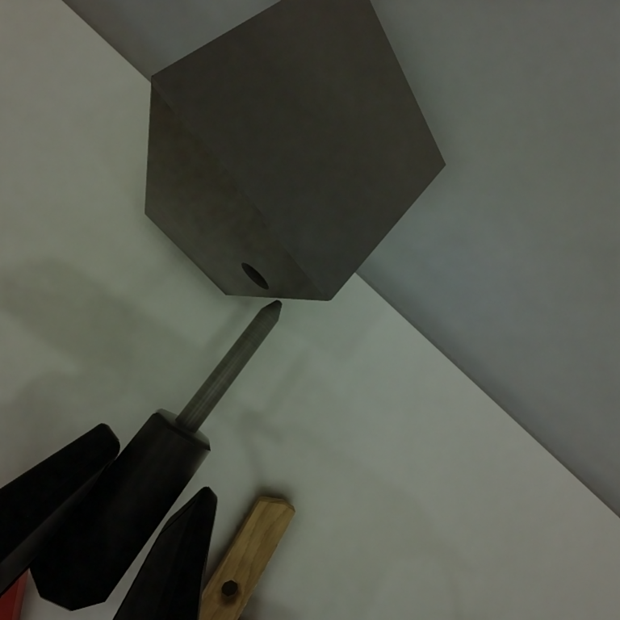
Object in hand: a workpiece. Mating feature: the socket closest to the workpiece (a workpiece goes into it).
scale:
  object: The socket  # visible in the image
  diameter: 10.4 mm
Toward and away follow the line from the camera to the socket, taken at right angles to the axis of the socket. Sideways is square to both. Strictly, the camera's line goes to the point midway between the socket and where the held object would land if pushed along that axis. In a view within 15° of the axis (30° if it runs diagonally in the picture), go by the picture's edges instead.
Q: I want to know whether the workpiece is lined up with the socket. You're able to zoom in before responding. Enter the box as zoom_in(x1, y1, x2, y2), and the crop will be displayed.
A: zoom_in(190, 210, 370, 390)
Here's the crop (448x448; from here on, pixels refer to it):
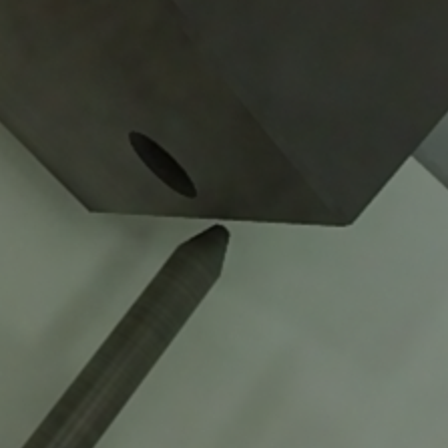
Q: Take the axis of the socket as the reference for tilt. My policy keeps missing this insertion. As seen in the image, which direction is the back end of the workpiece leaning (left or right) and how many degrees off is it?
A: Right, 5 degrees
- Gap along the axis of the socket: 0.4 mm
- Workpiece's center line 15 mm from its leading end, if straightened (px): (135, 324)
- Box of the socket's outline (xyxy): [128, 131, 196, 198]
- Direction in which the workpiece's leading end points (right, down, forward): [0.54, -0.77, 0.35]
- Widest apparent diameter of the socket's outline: 92 px
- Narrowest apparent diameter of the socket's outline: 25 px
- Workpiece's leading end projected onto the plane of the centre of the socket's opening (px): (226, 225)
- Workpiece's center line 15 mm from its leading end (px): (145, 331)
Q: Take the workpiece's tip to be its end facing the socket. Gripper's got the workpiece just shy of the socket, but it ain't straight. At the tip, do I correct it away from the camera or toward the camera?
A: Toward
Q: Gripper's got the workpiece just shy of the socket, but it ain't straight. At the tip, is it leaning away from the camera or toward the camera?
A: Away
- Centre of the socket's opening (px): (162, 165)
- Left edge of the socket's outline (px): (128, 133)
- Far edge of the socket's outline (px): (156, 175)
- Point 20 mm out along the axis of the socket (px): (34, 292)
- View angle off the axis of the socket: 74 deg
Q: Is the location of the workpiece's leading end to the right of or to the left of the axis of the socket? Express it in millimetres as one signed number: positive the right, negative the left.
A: 10.1
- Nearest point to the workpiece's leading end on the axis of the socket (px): (159, 168)
